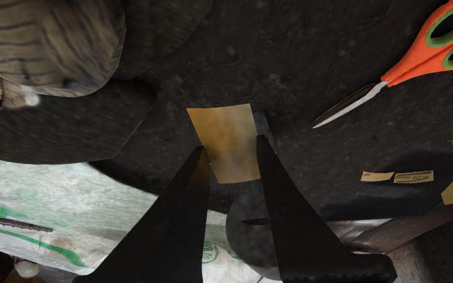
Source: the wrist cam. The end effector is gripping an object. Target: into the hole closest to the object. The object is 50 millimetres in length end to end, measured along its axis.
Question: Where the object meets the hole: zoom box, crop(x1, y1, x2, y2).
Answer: crop(130, 80, 330, 280)
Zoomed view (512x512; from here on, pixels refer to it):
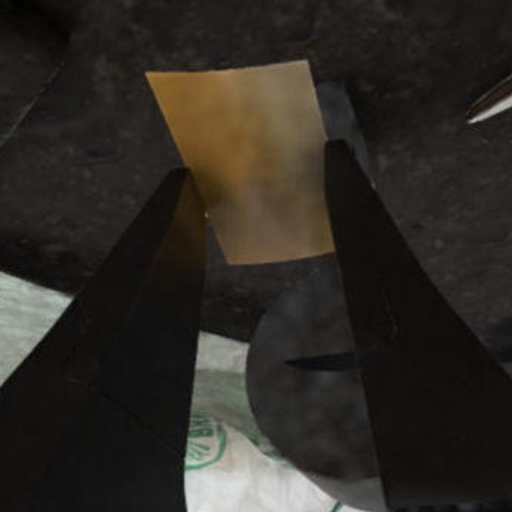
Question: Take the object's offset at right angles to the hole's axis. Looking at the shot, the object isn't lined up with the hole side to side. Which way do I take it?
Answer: Right
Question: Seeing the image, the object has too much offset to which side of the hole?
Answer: The left
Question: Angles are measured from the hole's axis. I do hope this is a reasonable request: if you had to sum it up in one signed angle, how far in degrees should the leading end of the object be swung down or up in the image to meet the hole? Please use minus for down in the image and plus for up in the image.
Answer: +18.0°
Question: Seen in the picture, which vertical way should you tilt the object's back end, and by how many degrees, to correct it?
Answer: Down, 18.0°
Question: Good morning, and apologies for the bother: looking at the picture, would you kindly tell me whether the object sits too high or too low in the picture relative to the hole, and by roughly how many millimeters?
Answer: Too high, by 15.5 mm
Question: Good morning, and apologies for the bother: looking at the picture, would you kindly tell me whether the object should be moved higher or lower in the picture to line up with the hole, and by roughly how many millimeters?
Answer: Lower, by 15.5 mm
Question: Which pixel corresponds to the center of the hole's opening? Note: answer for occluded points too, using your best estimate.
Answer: (351, 361)
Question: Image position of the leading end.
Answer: (291, 259)
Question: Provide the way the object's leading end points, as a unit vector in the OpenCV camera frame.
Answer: [0.32, 0.78, 0.54]
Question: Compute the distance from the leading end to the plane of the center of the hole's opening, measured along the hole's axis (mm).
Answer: 21.3
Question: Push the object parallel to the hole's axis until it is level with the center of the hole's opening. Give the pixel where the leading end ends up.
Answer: (316, 300)
